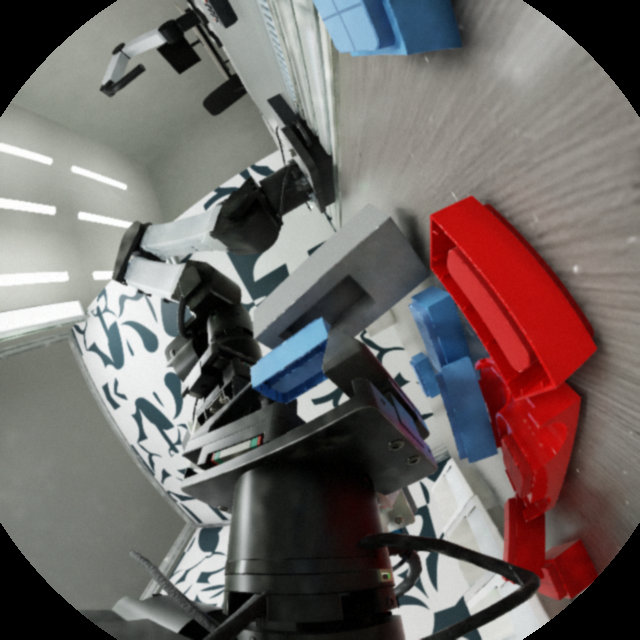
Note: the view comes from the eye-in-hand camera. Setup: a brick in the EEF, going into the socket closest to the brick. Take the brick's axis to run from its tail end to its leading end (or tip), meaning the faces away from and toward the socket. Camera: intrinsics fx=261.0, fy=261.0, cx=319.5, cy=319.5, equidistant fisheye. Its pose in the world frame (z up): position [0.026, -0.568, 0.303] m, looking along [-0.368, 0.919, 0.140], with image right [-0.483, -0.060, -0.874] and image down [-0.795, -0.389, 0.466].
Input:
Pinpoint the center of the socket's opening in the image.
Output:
(327, 319)
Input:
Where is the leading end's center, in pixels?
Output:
(297, 350)
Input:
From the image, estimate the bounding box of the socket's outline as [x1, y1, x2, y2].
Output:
[277, 273, 376, 356]
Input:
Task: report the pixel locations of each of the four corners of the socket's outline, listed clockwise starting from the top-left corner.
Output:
(277, 336), (348, 273), (376, 302), (310, 356)
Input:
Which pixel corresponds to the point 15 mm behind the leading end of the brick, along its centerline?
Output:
(300, 365)
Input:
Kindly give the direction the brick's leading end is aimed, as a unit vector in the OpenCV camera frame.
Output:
[-0.21, -0.61, 0.76]
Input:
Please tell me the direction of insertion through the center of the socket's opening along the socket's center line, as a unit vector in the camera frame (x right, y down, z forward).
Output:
[-0.20, -0.61, 0.77]
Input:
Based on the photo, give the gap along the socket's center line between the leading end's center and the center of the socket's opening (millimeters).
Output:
6.9
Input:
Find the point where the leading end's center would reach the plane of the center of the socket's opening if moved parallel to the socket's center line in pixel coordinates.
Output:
(295, 343)
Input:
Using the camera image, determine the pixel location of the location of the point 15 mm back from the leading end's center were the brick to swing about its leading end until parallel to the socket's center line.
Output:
(300, 365)
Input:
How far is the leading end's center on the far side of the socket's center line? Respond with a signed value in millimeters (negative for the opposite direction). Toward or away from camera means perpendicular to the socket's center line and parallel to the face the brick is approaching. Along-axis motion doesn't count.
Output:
14.4
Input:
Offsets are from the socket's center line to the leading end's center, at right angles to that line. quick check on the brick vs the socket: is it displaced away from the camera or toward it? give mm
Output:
away from the camera, 14.4 mm
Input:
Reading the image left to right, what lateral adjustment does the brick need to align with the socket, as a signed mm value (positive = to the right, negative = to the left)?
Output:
+26.4 mm
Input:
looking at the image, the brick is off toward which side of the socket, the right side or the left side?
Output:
the left side
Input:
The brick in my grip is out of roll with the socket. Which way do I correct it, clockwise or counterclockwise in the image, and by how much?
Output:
Counterclockwise, by 6°.
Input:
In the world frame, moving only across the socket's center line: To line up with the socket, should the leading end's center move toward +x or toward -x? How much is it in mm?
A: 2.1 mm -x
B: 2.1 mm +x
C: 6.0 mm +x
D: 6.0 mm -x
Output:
C
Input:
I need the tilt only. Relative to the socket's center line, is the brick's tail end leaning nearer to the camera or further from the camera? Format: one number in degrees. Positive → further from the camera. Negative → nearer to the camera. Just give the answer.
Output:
1
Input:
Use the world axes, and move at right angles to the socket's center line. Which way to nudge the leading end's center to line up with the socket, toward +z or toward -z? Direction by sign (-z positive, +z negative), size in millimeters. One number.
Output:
29.4
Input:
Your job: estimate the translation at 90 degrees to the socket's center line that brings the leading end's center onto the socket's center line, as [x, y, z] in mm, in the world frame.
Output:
[6.0, -1.8, -29.4]
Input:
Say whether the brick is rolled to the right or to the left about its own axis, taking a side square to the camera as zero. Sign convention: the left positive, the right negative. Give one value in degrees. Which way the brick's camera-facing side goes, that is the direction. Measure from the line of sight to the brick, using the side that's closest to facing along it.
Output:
31
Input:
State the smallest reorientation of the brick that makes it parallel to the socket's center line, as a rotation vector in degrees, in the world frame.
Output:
[0, 0, 1]
